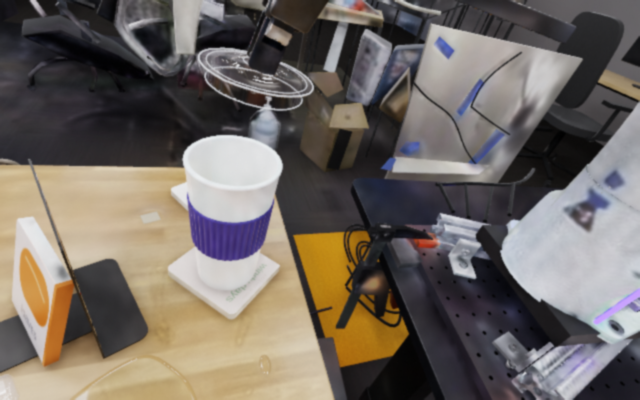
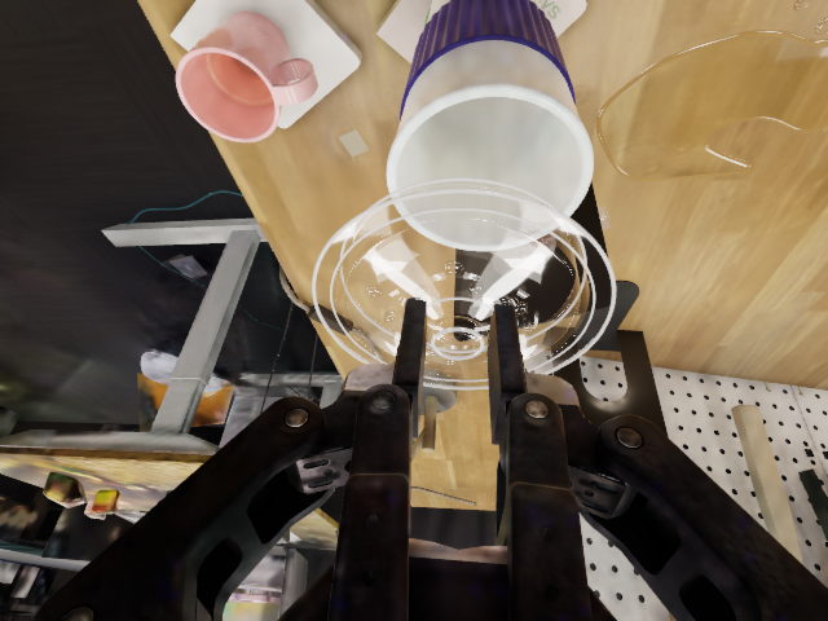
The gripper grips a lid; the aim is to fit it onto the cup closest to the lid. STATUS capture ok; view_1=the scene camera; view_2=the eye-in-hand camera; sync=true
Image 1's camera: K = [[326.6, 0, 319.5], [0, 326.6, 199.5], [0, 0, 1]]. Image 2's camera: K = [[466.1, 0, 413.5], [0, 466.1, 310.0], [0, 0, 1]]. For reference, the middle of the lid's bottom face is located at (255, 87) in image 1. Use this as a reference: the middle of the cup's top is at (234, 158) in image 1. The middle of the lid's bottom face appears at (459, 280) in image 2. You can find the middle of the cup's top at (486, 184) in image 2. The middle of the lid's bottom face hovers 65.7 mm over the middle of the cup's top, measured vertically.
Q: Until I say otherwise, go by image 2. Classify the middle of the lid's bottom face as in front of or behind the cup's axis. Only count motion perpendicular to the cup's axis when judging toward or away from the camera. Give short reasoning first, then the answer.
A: Image 2: leading end at (459, 280), cup at (486, 184)
Image 1: leading end at (255, 87), cup at (234, 158)
Let g be the gap along the axis, d the offset away from image 2's camera, and s the offset to the right in image 2
s ≈ -10.4 mm
In image 2 it looks 31.1 mm out along the axis: 0.64 g + 0.77 d + 0.03 s = 31.1
In image 1 it looks 61.5 mm out along the axis: 0.84 g - 0.06 d - 0.54 s = 61.5
Solving: g = 65.6 mm, d = -13.7 mm
Answer: In front
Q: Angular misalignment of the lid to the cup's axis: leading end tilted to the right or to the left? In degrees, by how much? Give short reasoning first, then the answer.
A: Leading end at (459, 280)
20 mm back along its center line: (458, 326)
If it were straight, that would be at (458, 329)
The difference has a component of 0.4 px to the left
At about 3.19 px/mm, that's 0.4 / 3.19 = 0.1 mm
Its rear end leans asin(0.1 / 20) = 0° that way
Answer: 0°
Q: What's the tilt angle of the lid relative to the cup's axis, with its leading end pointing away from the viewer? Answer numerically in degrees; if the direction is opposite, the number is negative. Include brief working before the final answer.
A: If it were straight, the lid would be seen about 51° from end-on
It's seen about 46° from end-on
Its rear end leans 51 - 46 = 5° toward the viewer, so its leading end points away from the viewer
Answer: 5
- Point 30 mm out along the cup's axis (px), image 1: (236, 130)
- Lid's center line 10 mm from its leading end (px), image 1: (257, 76)
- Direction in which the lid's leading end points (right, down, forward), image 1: [-0.30, 0.77, 0.57]
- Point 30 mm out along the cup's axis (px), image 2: (487, 233)
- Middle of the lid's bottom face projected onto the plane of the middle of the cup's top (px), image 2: (462, 158)
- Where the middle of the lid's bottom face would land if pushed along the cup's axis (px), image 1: (248, 153)
